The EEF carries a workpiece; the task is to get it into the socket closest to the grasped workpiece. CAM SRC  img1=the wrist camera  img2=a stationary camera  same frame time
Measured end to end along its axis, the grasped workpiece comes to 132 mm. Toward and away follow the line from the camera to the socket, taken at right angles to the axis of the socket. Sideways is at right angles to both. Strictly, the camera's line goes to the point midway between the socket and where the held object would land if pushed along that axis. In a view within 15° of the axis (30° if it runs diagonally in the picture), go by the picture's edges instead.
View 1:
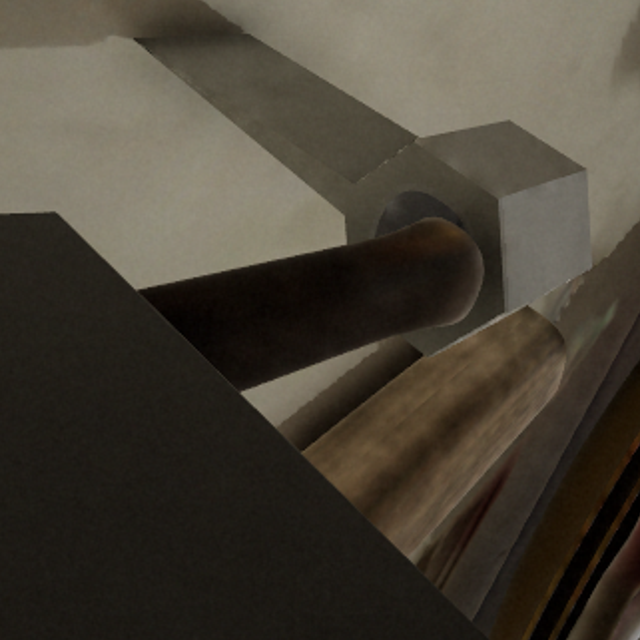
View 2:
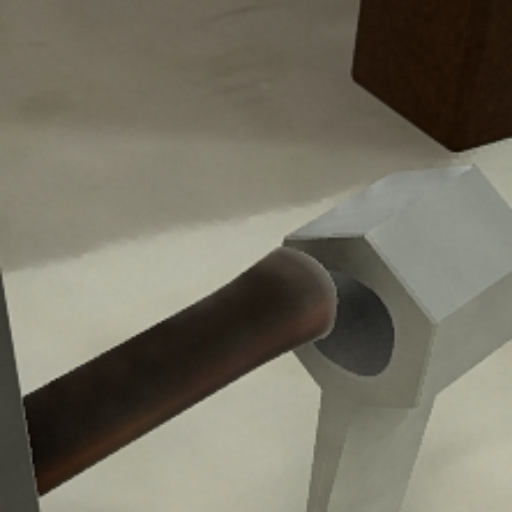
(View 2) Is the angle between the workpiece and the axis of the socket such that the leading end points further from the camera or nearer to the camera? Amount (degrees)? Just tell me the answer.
3° nearer
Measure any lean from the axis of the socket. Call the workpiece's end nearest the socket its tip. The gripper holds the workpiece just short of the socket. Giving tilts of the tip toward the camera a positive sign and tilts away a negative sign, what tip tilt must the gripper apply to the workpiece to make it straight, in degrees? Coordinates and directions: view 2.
-3°
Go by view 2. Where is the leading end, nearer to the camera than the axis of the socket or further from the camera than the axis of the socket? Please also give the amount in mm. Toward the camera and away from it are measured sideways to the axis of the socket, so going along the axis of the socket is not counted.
3.4 mm nearer
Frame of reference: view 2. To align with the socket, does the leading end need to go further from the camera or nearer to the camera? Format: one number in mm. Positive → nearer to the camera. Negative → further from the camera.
-3.4
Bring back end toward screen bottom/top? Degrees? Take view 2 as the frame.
Toward screen bottom, 2°
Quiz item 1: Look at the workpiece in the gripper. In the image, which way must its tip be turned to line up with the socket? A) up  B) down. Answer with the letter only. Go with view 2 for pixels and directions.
A
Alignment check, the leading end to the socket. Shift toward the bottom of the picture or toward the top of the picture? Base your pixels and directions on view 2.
Down
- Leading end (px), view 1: [445, 269]
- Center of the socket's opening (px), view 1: [420, 250]
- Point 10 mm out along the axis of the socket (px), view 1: [367, 269]
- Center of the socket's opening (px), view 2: [347, 324]
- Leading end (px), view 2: [307, 288]
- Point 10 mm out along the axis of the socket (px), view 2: [295, 358]
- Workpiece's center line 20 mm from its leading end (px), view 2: [184, 358]
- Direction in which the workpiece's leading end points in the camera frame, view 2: [0.76, -0.43, 0.48]
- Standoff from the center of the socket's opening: 5.3 mm
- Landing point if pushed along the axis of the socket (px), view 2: [335, 270]
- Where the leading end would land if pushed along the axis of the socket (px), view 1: [470, 258]
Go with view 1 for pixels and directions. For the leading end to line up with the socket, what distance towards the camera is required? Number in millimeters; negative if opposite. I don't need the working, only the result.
-6.4
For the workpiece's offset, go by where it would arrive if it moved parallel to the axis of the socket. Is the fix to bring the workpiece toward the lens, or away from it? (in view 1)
Away from the lens, 6.4 mm.
